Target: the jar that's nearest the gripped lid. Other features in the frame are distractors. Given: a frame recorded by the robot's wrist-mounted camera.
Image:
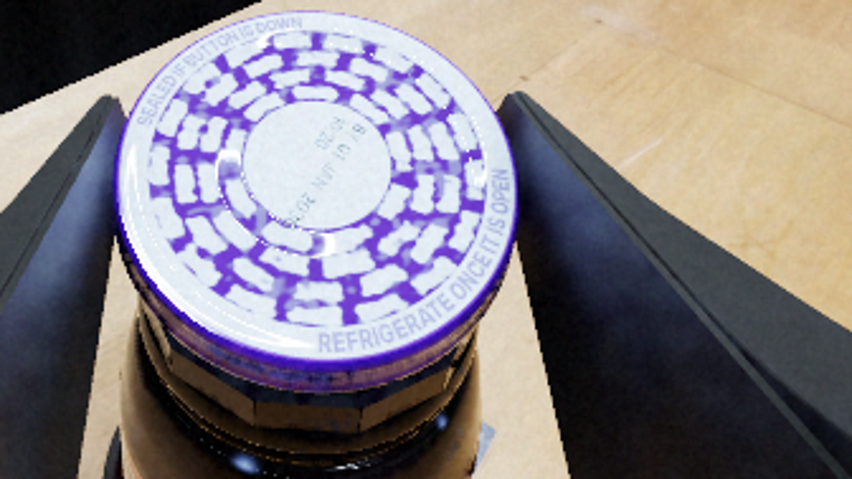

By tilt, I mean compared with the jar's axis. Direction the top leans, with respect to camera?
Toward the camera.
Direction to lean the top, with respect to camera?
Away from the camera.
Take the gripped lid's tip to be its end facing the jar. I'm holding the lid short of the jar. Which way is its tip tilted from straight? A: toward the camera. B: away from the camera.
B
